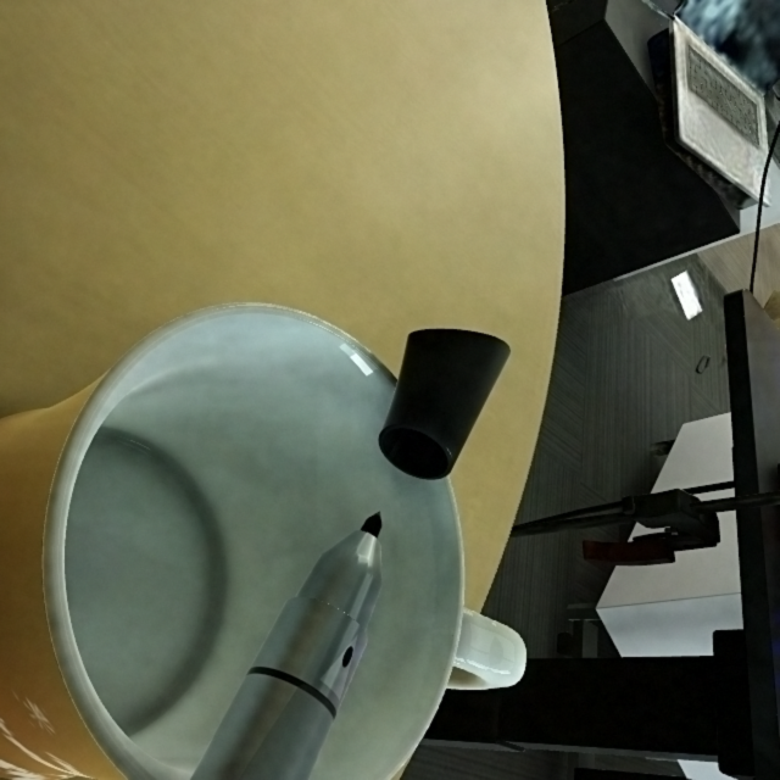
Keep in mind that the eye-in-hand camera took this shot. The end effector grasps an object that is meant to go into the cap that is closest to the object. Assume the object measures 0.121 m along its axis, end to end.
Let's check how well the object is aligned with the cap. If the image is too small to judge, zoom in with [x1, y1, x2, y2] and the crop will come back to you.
[210, 350, 490, 630]
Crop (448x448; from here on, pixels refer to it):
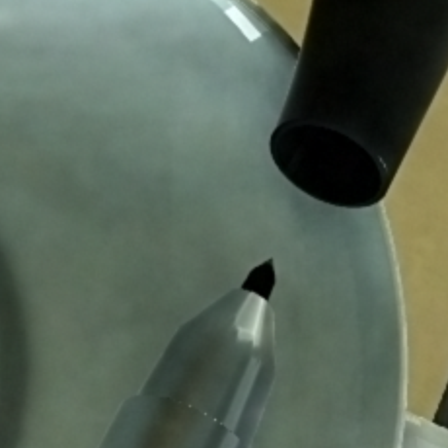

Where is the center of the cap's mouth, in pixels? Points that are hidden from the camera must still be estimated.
(328, 165)

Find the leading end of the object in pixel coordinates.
(272, 257)

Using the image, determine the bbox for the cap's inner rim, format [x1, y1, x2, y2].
[277, 124, 380, 203]

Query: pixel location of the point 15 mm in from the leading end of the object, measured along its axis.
(220, 365)

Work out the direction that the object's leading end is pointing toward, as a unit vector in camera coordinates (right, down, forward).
[0.37, -0.67, 0.64]

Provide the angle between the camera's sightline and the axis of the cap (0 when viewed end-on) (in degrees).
53.2

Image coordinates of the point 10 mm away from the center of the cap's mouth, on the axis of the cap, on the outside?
(297, 224)

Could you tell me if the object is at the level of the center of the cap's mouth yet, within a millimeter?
No

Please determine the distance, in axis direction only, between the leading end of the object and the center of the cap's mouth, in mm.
16.6

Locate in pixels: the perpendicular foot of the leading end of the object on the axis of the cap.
(275, 266)

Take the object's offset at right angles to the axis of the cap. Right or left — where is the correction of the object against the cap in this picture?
Right

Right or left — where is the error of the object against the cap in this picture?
Left

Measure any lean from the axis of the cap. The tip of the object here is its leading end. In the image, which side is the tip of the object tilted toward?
Left

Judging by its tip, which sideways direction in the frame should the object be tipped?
Right

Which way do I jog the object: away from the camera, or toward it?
away

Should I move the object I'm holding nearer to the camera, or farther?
I should move it farther.
